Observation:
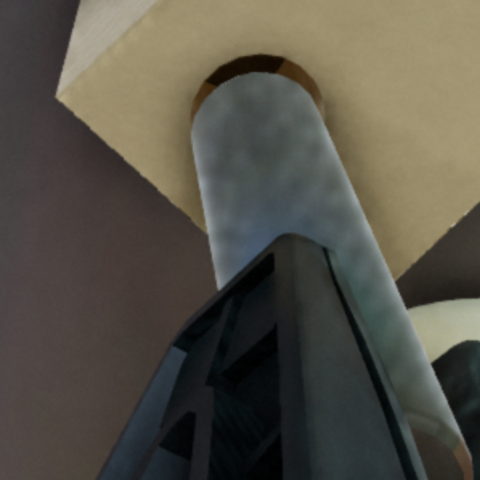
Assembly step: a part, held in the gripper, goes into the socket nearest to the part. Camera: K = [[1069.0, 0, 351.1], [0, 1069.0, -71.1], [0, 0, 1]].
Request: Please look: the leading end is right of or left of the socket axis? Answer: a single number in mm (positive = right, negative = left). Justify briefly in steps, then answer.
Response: Leading end at [255, 128], socket at [258, 119]
Gap along the axis ≈ 2.9 mm
Pushed straight in, it lands at [252, 118]
Its miss has a component of 5.0 px left
Scale that way ≈ 9.9 px/mm
Offset = 5.0 / 9.9 = 0.5 mm
So: -0.5
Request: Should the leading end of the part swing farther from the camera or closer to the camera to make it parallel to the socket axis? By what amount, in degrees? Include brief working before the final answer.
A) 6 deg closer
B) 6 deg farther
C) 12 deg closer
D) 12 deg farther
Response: Leading end at [255, 128]
10 mm back along its center line: [270, 179]
If it were straight, that would be at [265, 169]
The difference has a component of 10.8 px farther from the camera
At about 10.27 px/mm, that's 10.8 / 10.27 = 1.1 mm
Its back end leans asin(1.1 / 10) = 6° that way, so its leading end points closer to the camera
So: B
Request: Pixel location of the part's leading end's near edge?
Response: [240, 71]
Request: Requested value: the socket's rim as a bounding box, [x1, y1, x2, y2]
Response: [190, 54, 324, 182]
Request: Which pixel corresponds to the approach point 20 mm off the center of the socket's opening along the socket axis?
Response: [280, 205]
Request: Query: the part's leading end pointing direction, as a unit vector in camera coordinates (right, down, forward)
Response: [-0.22, -0.28, 0.93]
